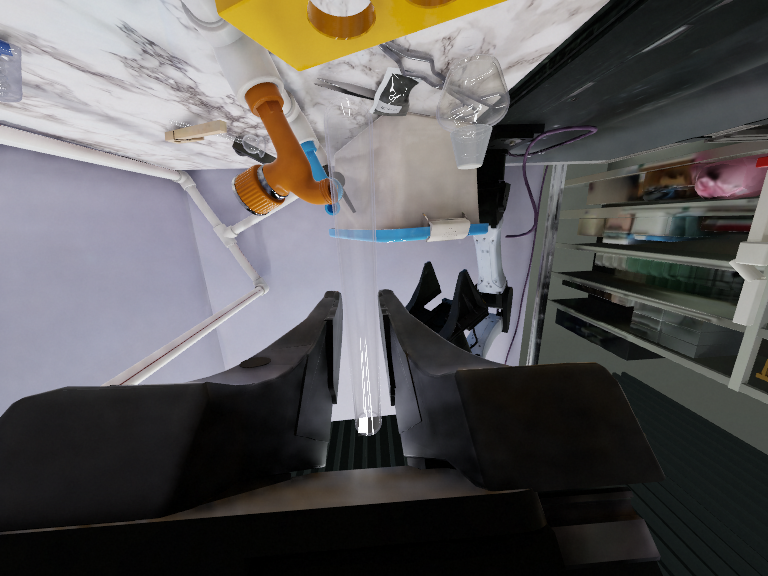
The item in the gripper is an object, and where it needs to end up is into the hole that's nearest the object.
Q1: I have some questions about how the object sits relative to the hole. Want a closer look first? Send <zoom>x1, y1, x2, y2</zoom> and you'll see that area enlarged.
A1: <zoom>190, 0, 570, 380</zoom>
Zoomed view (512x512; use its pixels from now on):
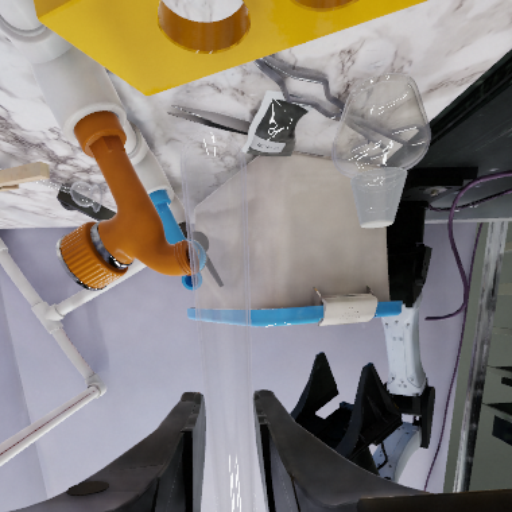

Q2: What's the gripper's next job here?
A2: Swing the object's rear end 15° closer to the camera, pivoting on its leading end. Move the object 10.4 mm closer to the camera. Then guide it straight in.

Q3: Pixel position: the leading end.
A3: [210, 127]

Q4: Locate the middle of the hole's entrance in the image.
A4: [204, 22]

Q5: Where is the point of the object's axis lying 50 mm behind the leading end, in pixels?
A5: [222, 301]

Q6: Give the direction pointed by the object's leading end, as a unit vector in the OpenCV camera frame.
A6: [-0.01, -0.88, -0.48]

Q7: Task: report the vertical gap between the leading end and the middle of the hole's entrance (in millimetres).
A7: 18.3 mm

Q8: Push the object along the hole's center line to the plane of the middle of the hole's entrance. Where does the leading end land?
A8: [205, 51]

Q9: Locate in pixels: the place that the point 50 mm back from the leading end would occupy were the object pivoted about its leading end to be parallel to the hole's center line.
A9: [222, 306]
